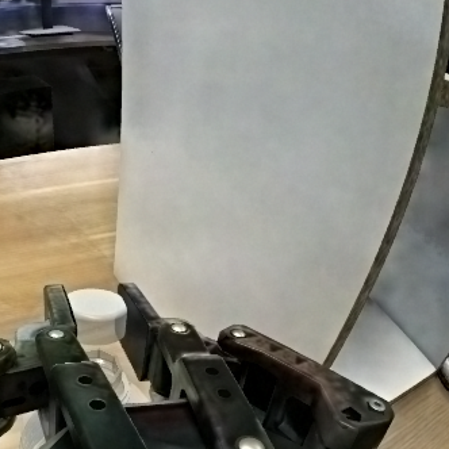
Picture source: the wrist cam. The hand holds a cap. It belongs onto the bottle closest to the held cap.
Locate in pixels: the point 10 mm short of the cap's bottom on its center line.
(94, 304)

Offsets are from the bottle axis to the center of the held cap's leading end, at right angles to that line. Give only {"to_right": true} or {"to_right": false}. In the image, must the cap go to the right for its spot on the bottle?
{"to_right": true}

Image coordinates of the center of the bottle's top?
(96, 366)

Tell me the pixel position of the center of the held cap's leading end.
(93, 328)

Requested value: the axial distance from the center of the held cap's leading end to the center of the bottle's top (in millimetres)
8.9

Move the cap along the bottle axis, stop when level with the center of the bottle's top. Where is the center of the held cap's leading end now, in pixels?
(92, 344)

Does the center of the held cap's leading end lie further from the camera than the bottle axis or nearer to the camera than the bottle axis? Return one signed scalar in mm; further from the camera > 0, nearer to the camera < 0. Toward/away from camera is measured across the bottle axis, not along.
11.3

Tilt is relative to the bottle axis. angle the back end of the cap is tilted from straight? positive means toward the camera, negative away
-15°

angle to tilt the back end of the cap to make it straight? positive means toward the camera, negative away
+15°
